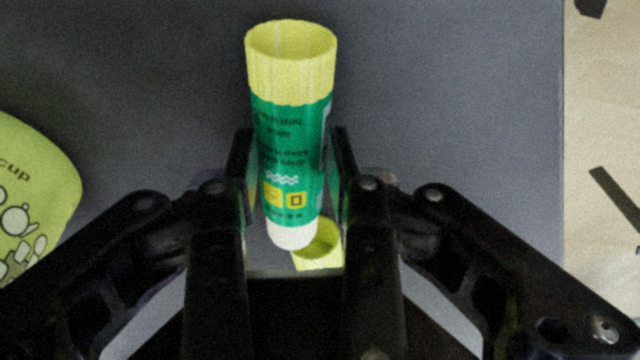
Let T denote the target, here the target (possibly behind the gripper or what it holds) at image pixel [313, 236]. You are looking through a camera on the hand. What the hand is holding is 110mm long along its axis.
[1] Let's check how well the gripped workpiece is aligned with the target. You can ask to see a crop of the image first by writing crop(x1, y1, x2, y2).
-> crop(160, 60, 390, 290)
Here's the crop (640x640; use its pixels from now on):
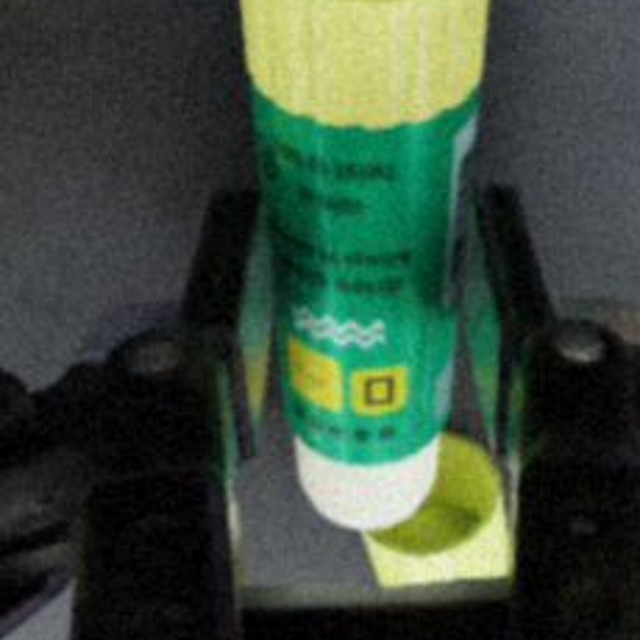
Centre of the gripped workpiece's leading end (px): (368, 477)
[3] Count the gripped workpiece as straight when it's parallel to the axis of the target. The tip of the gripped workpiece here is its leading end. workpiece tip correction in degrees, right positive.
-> 10
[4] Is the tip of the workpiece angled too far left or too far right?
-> Too far left
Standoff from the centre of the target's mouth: 9 mm
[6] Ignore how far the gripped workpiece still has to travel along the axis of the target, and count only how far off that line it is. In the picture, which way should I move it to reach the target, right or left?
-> right
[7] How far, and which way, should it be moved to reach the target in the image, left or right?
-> 11 mm right
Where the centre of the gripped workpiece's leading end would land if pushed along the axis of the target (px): (375, 501)
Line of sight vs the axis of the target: 35°
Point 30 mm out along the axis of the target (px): (404, 398)
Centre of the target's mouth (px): (426, 489)
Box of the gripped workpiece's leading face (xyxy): [305, 428, 430, 531]
